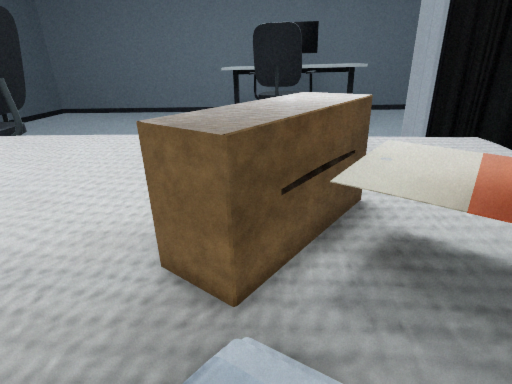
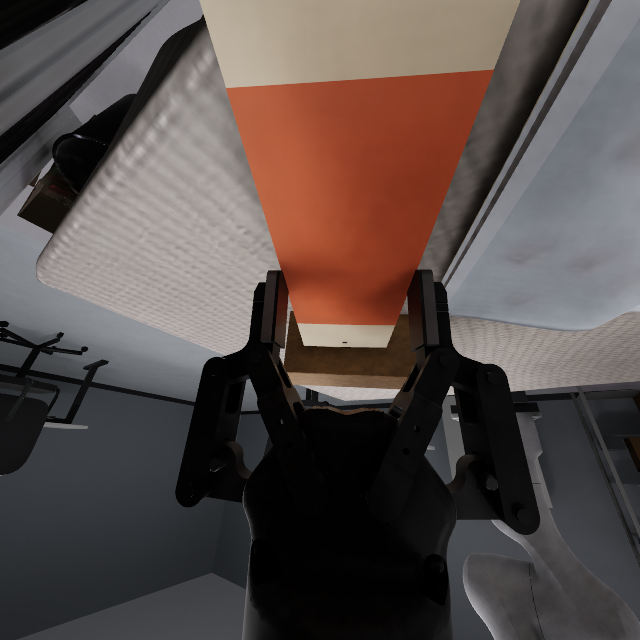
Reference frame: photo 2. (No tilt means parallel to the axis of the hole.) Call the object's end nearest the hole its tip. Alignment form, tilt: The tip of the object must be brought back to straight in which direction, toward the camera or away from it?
The tip must be brought back 2° away from the camera.
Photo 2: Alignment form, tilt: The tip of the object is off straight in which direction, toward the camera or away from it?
The tip is off straight by 2° toward the camera.
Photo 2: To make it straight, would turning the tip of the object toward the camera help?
No
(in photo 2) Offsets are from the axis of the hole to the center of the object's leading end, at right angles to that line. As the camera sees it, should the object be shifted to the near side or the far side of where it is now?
the far side
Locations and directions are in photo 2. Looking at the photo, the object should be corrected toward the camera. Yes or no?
No
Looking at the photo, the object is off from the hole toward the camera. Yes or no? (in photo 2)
Yes
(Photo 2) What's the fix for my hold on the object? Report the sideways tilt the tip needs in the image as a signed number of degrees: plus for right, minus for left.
-2°
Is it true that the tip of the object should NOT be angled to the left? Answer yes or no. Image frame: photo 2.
no
